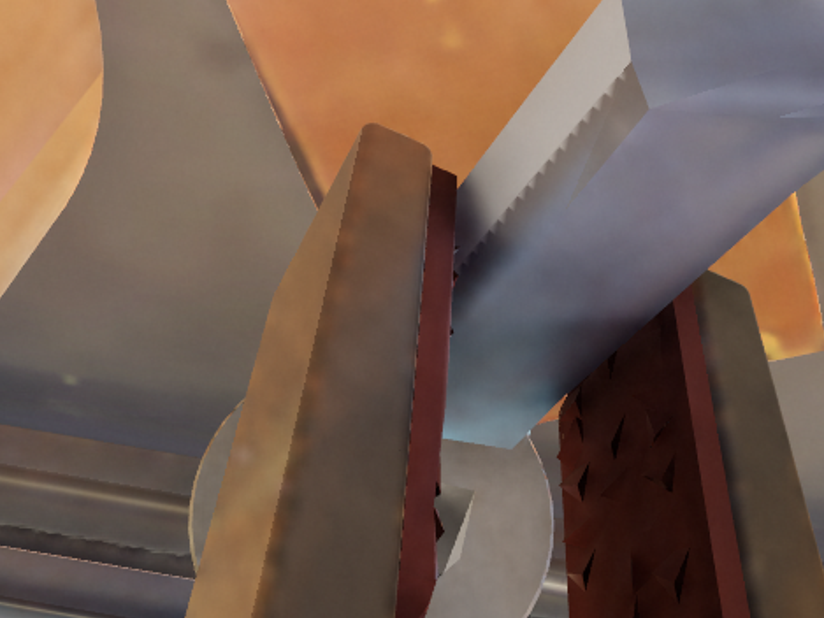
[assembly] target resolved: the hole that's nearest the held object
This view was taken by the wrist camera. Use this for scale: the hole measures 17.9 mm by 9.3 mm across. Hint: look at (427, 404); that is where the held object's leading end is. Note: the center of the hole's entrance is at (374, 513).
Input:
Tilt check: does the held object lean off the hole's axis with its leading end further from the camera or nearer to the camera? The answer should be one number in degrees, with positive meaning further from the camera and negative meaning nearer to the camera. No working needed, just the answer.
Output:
-8

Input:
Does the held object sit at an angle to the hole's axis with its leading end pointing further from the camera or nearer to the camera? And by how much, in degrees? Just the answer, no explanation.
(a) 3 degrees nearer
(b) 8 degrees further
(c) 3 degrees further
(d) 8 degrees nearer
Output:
d

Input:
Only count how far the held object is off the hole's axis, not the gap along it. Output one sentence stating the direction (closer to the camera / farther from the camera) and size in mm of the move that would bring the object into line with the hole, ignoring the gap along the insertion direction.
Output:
Move it 4.0 mm closer to the camera.

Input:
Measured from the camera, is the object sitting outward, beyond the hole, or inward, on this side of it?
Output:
Outward

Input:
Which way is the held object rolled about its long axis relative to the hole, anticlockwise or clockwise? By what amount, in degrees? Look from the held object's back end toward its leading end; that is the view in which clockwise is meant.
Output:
15 degrees anticlockwise

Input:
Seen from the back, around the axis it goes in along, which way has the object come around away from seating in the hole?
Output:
Counterclockwise

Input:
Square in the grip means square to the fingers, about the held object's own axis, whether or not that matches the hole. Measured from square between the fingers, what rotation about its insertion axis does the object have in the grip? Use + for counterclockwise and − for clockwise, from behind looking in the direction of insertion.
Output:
15°

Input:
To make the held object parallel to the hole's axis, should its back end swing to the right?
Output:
No

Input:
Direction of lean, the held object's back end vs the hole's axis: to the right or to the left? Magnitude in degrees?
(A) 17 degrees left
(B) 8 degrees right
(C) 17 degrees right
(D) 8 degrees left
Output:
C

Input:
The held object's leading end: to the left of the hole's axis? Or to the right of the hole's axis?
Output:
Right

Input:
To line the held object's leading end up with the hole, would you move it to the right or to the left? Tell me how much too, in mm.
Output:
2.6 mm left
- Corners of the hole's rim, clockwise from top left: (297, 447), (475, 491), (454, 581), (271, 537)
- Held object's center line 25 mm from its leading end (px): (567, 256)
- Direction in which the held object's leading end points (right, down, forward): [-0.43, 0.46, 0.77]
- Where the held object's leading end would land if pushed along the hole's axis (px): (409, 480)
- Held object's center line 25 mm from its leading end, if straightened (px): (460, 269)
